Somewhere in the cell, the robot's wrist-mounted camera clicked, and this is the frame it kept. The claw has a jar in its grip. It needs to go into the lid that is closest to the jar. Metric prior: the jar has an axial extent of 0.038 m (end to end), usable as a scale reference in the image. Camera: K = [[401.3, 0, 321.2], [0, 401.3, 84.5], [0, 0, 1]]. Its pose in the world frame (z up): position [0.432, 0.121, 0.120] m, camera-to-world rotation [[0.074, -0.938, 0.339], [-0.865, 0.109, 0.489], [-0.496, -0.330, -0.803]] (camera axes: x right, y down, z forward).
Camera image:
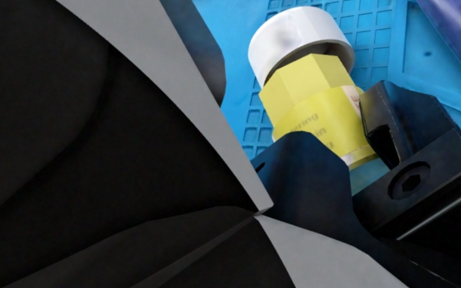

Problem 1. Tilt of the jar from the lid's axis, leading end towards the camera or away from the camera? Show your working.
If it were straight, the jar would be seen about 56° from end-on
It's seen about 61° from end-on
Its tail end leans 61 - 56 = 5° away from the camera, so its leading end points towards the camera
So: towards
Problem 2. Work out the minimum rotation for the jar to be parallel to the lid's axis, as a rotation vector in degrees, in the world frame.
[-2, 4, 1]
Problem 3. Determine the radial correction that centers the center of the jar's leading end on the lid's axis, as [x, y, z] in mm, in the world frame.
[1.7, -2.4, -4.1]
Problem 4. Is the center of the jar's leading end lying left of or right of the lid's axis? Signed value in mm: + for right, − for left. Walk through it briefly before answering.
Leading end at (301, 83), lid at (310, 76)
Gap along the axis ≈ 2.8 mm
Pushed straight in, it lands at (298, 77)
Its miss has a component of 11.8 px left
Scale that way ≈ 2.92 px/mm
Offset = 11.8 / 2.92 = 4.0 mm
So: -4.0
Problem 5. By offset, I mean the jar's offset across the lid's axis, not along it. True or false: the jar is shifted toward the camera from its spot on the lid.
True
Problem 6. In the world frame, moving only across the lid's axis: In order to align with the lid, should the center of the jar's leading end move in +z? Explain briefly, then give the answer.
Move right ≈ 4.1 mm, along [0.51, -0.80, -0.31]
Move away from the camera ≈ 3.0 mm, along [-0.15, 0.27, -0.95]
z: 4.1 × -0.31 + 3.0 × -0.95 = -4.1 mm
So: no
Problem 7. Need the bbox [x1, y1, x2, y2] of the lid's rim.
[266, 42, 351, 105]
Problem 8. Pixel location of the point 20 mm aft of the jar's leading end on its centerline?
(327, 132)
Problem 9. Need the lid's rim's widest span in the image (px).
93
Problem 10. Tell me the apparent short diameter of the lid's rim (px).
52
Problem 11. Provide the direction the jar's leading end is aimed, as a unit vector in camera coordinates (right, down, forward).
[-0.44, -0.77, 0.46]
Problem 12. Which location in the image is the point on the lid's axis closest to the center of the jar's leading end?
(314, 81)
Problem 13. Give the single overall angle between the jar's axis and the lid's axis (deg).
5
